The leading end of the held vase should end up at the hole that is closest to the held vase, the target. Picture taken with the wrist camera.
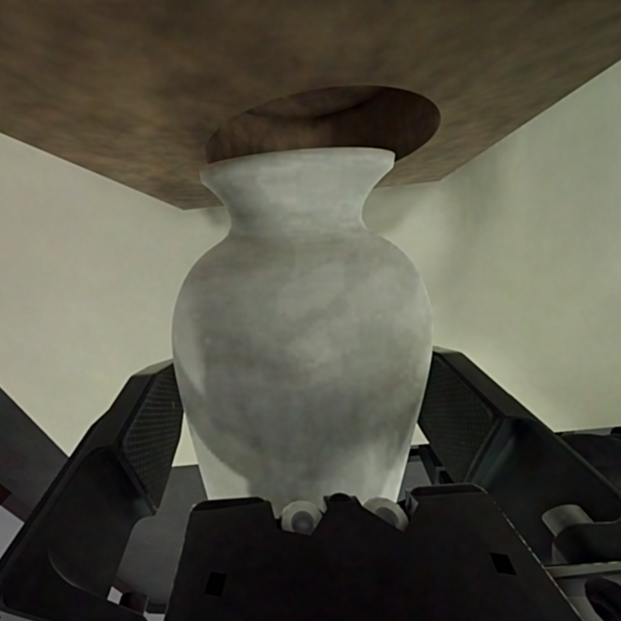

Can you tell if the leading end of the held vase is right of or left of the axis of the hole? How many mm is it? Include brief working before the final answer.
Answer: Leading end at [293, 166], hole at [315, 153]
Gap along the axis ≈ 6.3 mm
Pushed straight in, it lands at [292, 136]
Its miss has a component of 22.0 px left
Scale that way ≈ 3.9 px/mm
Offset = 22.0 / 3.9 = 5.6 mm
Final answer: 5.6 mm left

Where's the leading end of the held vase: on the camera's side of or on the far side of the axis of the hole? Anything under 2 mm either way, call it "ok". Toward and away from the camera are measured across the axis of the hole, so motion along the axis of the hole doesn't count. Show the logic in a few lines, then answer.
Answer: Leading end at [293, 166], hole at [315, 153]
Gap along the axis ≈ 6.3 mm
Pushed straight in, it lands at [292, 136]
Its miss has a component of 20.0 px towards the camera
Scale that way ≈ 1.59 px/mm
Offset = 20.0 / 1.59 = 12.6 mm
Final answer: camera's side

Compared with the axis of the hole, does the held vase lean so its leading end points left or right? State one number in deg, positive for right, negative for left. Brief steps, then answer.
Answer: Leading end at [293, 166]
50 mm back along its center line: [297, 347]
If it were straight, that would be at [302, 358]
The difference has a component of 5.3 px left
At about 3.16 px/mm, that's 5.3 / 3.16 = 1.7 mm
Its rear end leans asin(1.7 / 50) = 2° that way, so its leading end points right
Final answer: 2

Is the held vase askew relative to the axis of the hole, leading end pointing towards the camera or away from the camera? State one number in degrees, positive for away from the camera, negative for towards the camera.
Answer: -10

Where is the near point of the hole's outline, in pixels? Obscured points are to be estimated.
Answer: [318, 87]

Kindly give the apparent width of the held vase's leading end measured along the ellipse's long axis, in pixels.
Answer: 196

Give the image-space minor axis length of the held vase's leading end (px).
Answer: 26

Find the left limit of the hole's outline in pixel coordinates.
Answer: [211, 167]

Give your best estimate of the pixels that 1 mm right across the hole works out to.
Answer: 3.6

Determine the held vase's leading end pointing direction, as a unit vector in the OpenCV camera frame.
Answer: [-0.06, -0.88, -0.47]

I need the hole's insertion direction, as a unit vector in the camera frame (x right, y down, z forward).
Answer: [-0.07, -0.95, -0.30]

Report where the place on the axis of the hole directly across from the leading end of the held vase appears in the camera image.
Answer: [315, 179]
